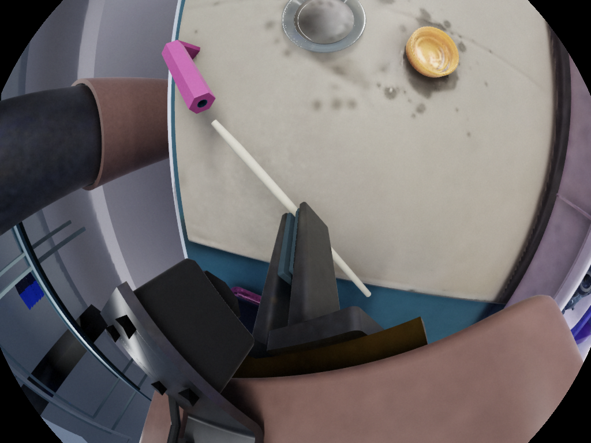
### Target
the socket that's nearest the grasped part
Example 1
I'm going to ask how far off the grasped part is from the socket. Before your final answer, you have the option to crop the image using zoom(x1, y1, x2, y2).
zoom(160, 70, 260, 170)
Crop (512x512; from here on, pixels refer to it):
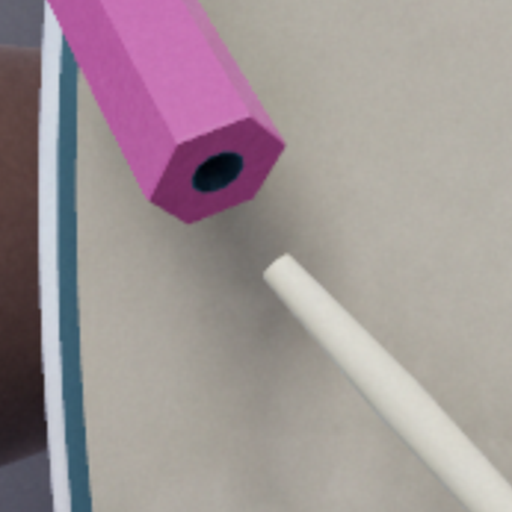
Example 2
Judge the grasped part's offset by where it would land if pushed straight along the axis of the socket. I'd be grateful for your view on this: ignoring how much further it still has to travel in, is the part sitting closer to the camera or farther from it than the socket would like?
closer
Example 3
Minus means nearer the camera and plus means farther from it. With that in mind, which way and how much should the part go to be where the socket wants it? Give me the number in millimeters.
+5.1 mm
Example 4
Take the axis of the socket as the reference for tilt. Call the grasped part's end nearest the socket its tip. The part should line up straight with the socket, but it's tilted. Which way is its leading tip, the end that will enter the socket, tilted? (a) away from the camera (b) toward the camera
b
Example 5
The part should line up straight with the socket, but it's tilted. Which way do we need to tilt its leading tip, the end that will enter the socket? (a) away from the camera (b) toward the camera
a
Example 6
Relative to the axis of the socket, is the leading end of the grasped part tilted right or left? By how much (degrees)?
Left, 12°
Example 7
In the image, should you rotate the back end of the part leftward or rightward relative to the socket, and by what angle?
Leftward, 12°
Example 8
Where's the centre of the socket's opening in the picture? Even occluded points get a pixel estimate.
[217, 172]
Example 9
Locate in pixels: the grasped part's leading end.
[272, 262]
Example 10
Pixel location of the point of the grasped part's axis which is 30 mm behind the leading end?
[478, 487]
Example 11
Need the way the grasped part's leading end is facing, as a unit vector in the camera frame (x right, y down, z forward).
[-0.62, -0.68, -0.40]
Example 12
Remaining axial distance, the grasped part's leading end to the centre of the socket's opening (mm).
17.6 mm
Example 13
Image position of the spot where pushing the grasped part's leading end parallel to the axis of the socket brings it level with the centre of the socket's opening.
[205, 145]
